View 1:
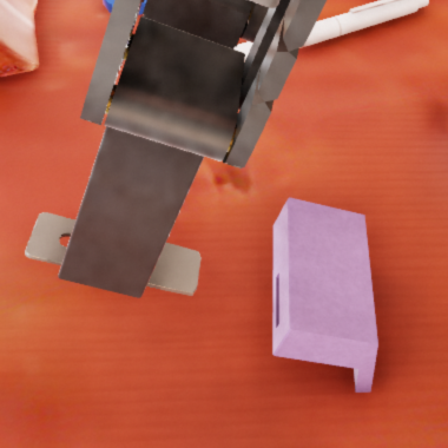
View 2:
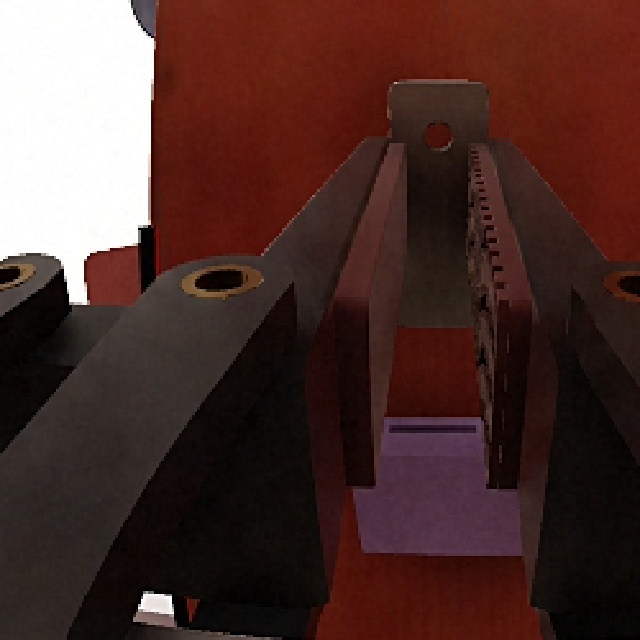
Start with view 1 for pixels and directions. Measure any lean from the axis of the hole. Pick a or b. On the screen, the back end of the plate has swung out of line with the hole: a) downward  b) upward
b
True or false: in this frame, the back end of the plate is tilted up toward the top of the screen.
True
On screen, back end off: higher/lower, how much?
Higher, 3.1°
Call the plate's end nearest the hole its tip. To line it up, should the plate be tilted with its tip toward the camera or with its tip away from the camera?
Tilt it 1.7° with its tip away from the camera.
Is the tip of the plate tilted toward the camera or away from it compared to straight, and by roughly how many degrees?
Toward the camera, 1.7°
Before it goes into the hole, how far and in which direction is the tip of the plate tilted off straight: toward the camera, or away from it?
1.7° toward the camera
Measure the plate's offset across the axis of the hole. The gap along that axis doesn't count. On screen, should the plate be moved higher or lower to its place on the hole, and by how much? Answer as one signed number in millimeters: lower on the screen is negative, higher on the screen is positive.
-3.3 mm
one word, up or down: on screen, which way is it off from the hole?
up
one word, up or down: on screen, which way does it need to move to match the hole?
down
